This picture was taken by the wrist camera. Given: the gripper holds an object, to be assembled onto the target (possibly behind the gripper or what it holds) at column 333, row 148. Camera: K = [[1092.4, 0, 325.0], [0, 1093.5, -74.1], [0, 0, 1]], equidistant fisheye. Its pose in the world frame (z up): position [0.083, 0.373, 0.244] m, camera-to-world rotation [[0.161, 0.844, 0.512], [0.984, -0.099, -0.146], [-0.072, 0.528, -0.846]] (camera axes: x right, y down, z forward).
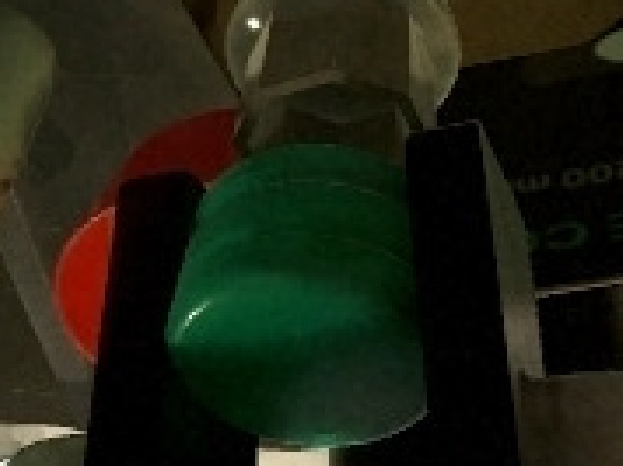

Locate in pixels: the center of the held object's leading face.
(324, 241)
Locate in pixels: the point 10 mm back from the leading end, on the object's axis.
(313, 317)
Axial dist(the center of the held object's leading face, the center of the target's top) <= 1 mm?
No
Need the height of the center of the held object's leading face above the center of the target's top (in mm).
8
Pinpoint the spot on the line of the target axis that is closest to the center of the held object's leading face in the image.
(327, 209)
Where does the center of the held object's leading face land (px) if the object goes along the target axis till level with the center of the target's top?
(330, 180)
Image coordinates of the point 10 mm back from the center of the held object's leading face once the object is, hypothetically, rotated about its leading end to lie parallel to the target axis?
(316, 322)
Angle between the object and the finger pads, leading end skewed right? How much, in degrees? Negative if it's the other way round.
0
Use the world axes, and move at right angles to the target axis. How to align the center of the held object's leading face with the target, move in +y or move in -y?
+y
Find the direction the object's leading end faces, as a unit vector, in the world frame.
[0.07, 0.01, -1.00]
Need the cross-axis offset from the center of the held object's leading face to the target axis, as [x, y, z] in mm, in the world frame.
[-4.6, 1.0, 0.0]
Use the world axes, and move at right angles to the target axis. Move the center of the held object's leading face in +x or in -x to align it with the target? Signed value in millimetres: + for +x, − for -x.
-5
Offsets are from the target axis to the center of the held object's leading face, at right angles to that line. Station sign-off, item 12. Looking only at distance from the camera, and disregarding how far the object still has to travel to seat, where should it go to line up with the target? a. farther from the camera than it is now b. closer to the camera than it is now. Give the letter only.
b
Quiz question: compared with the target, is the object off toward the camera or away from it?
Away from it
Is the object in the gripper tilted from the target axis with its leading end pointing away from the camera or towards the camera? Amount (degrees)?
4 deg away
